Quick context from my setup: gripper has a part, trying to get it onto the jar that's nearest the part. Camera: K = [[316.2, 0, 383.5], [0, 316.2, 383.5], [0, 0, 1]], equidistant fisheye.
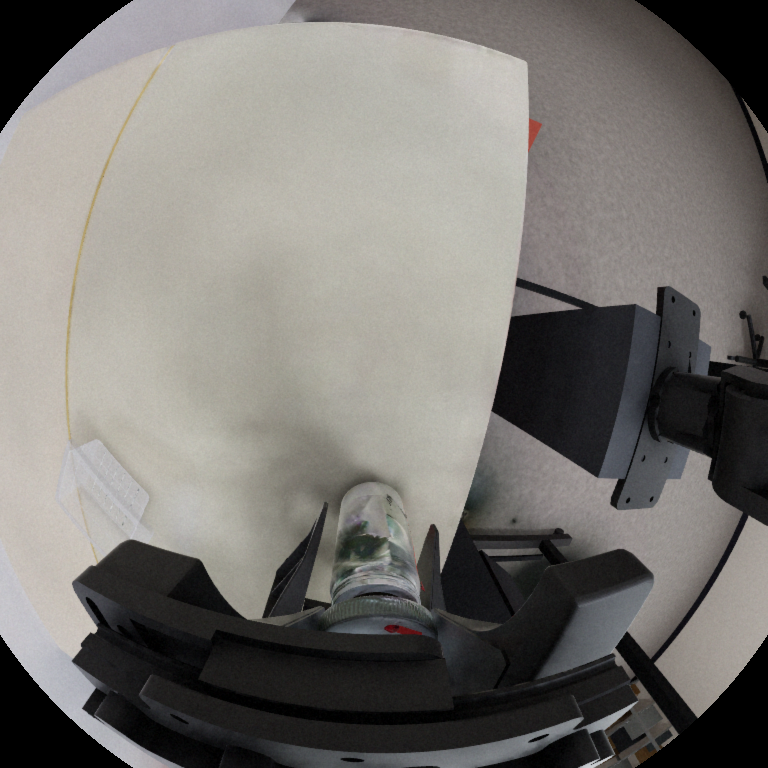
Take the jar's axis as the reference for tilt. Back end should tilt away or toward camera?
toward
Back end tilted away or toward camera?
away
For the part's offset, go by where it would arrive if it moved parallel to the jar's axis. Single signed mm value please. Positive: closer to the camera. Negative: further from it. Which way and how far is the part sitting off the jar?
10
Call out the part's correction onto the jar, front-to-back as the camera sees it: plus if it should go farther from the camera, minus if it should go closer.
+10 mm
